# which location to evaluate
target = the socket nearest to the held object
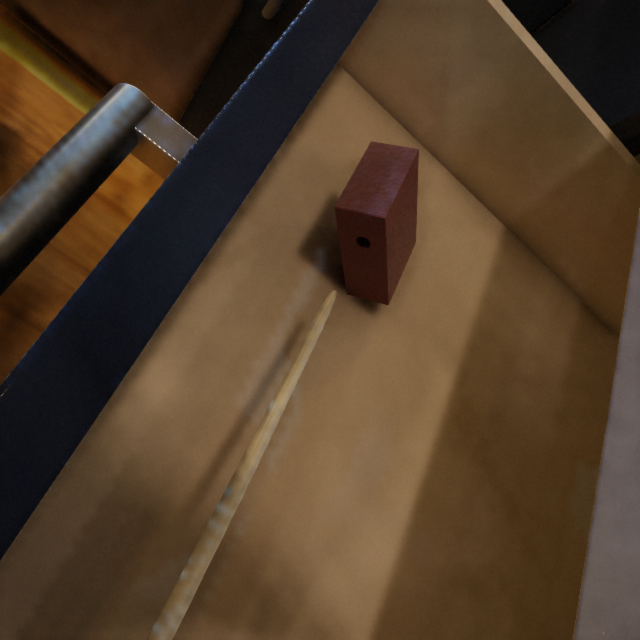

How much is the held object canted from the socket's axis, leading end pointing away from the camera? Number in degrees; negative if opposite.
16

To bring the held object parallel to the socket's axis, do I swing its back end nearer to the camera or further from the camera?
further

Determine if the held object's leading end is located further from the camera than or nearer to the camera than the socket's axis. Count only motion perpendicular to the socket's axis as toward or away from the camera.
further

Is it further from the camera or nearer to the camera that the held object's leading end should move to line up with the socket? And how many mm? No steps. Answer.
nearer, 4 mm

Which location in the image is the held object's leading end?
[334, 291]

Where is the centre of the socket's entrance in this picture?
[363, 242]

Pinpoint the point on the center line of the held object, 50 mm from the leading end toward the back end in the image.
[299, 360]

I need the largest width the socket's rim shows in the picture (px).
15 px

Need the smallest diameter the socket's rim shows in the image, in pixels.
10 px

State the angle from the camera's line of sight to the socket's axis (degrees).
52 deg

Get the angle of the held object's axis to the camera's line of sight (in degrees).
42 deg

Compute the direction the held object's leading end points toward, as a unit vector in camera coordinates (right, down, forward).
[0.32, -0.63, 0.70]

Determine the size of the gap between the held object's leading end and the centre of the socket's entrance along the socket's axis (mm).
32 mm

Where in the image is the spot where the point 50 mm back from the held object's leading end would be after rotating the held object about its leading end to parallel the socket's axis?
[292, 375]

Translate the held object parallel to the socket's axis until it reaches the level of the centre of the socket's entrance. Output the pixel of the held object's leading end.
[358, 244]

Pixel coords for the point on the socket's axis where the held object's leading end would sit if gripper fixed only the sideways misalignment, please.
[339, 289]
